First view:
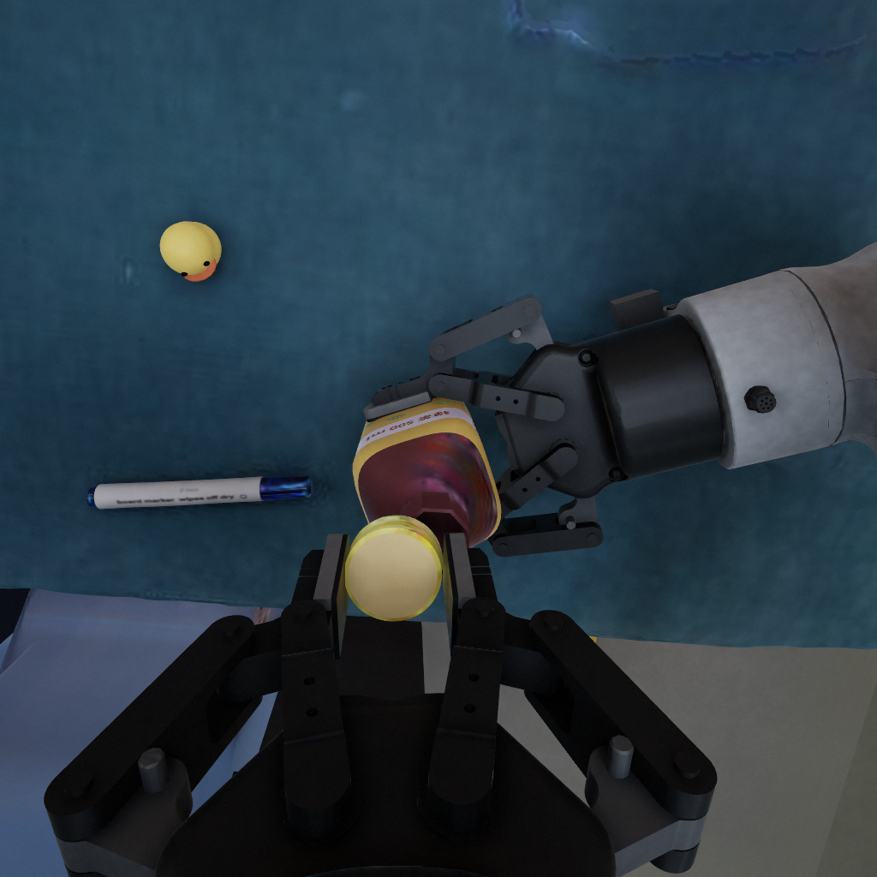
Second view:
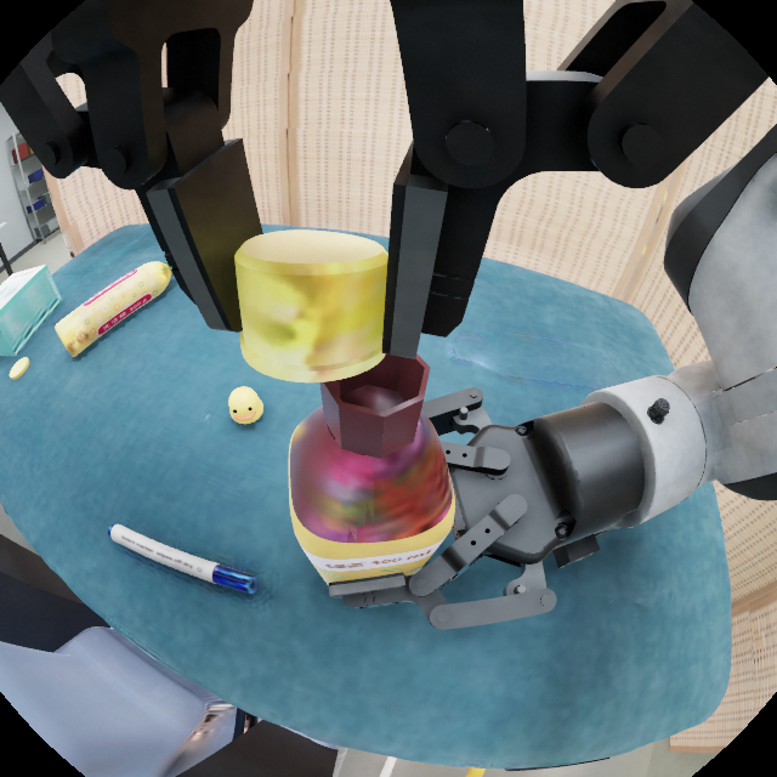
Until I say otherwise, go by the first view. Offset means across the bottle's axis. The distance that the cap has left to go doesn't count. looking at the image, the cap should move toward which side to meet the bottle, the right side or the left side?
the right side
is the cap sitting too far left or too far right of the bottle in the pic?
too far left
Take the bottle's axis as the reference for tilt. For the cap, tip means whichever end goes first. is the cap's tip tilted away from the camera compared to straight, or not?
yes
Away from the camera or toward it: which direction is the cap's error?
Away from the camera.
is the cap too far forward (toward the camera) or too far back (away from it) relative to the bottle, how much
too far back, 2.6 mm
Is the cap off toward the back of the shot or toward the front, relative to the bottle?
Toward the back
